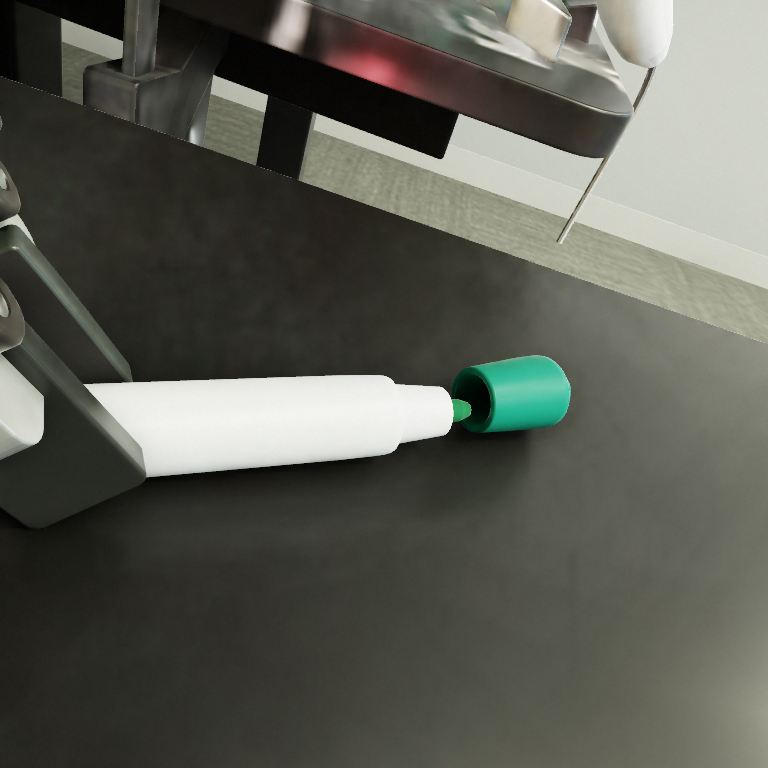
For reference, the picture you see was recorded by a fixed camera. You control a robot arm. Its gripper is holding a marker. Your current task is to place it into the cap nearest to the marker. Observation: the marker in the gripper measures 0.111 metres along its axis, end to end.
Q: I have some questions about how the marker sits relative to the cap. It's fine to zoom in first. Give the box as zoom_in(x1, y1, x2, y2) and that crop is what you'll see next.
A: zoom_in(320, 310, 550, 540)
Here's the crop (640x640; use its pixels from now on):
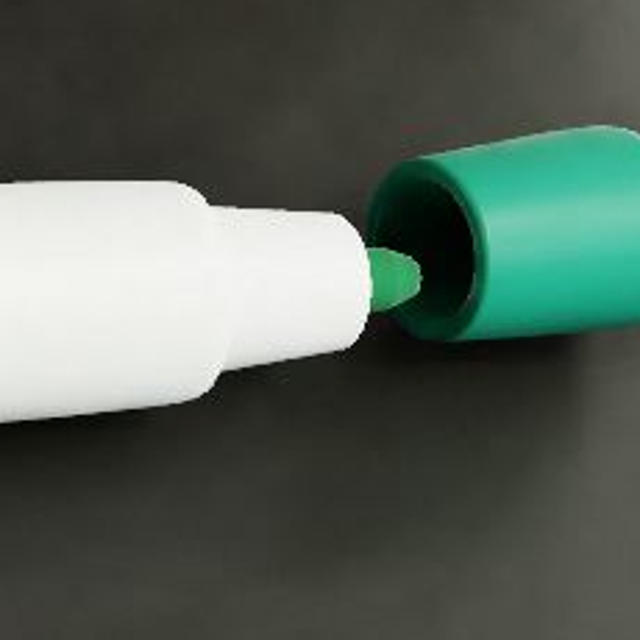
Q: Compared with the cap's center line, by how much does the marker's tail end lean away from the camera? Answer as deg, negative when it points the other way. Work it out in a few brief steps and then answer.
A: If it were straight, the marker would be seen about 54° from end-on
It's seen about 58° from end-on
Its tail end leans 58 - 54 = 4° away from the camera, so its leading end points toward the camera
Answer: 4
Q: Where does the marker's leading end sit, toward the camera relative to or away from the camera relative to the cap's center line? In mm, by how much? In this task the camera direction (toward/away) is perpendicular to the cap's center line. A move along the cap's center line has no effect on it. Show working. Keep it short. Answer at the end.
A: Leading end at (412, 276), cap at (422, 251)
Gap along the axis ≈ 3.3 mm
Pushed straight in, it lands at (443, 272)
Its miss has a component of 18.0 px toward the camera
Scale that way ≈ 7.16 px/mm
Offset = 18.0 / 7.16 = 2.5 mm
Answer: Toward, 2.5 mm
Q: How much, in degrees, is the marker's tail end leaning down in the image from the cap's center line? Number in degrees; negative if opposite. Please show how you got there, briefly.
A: Leading end at (412, 276)
30 mm back along its center line: (77, 297)
If it were straight, that would be at (91, 319)
The difference has a component of 24.1 px up in the image
At about 13.2 px/mm, that's 24.1 / 13.2 = 1.8 mm
Its tail end leans asin(1.8 / 30) = 3° that way, so its leading end points down in the image
Answer: -3
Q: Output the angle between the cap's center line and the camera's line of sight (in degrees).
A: 53°
